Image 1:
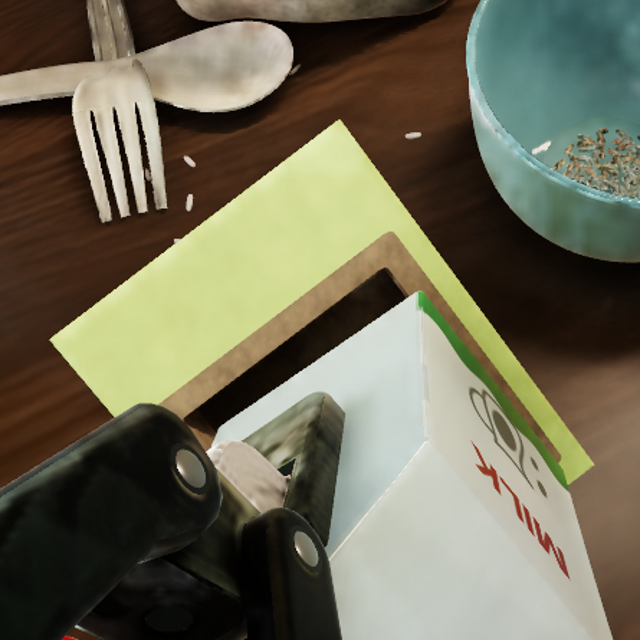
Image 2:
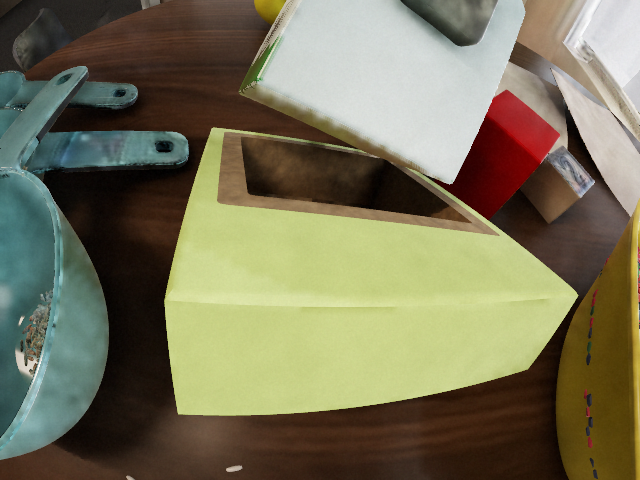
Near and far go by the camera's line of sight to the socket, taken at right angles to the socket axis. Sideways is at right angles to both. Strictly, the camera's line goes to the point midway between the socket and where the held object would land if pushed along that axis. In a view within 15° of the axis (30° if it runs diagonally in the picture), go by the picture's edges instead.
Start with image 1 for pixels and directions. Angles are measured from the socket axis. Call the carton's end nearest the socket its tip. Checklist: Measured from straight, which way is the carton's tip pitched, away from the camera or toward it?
The tip is pitched 11.2° toward the camera.
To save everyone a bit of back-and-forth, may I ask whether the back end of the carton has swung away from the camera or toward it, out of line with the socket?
Away
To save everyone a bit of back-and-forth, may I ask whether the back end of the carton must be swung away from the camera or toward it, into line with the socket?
Toward
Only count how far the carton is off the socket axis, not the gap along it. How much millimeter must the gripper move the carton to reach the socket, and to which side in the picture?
6 mm to the left
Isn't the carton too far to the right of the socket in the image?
Yes
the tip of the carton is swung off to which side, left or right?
right
